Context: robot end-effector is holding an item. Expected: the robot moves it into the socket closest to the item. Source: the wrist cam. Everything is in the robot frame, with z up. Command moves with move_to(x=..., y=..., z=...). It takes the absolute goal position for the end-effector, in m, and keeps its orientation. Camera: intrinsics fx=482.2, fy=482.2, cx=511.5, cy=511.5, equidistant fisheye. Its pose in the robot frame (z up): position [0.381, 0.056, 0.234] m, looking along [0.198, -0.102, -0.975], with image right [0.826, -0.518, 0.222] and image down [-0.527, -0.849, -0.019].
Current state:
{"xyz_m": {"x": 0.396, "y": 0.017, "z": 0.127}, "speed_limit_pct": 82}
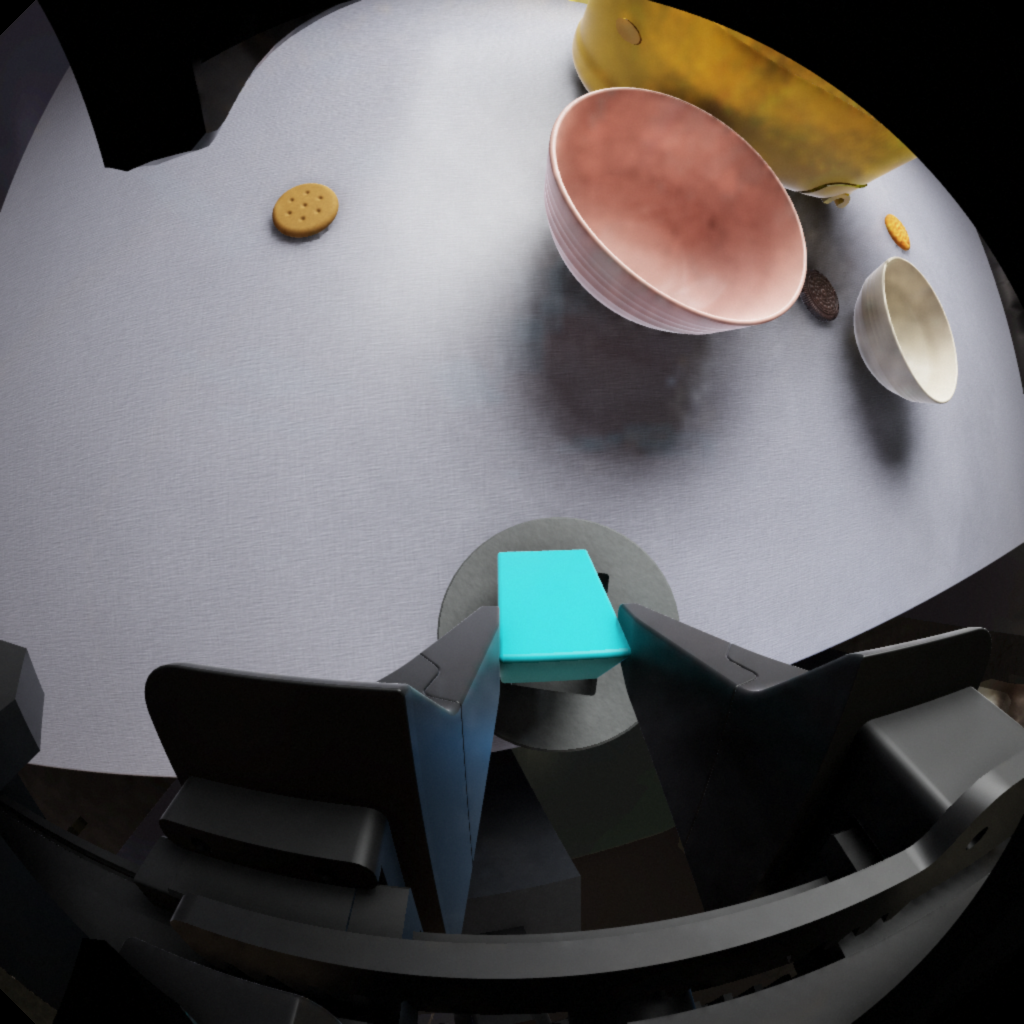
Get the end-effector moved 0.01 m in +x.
move_to(x=0.406, y=0.017, z=0.127)
